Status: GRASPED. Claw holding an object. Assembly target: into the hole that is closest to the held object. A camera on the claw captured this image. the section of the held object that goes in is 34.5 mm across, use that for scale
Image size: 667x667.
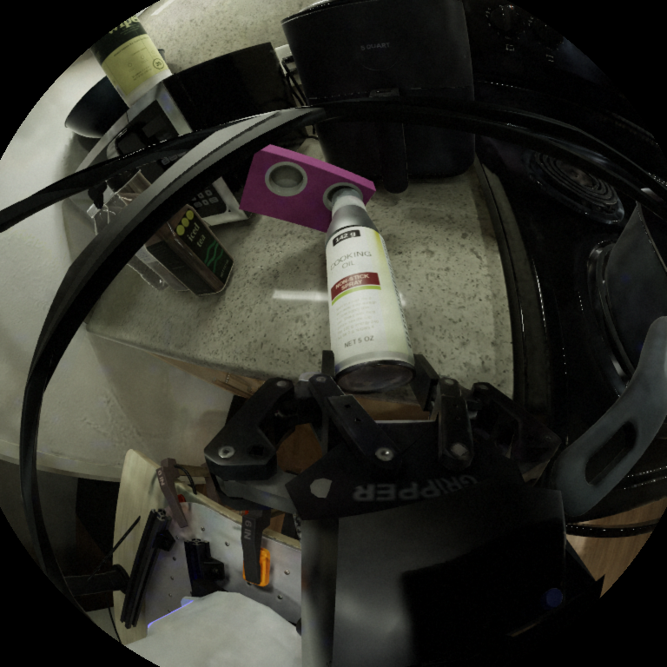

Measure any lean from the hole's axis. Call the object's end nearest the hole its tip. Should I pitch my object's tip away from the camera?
No.

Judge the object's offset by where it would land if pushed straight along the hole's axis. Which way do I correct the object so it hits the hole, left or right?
left

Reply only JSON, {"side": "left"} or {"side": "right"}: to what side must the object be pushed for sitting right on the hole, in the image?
{"side": "left"}

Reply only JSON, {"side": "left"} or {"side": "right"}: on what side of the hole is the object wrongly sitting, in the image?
{"side": "right"}
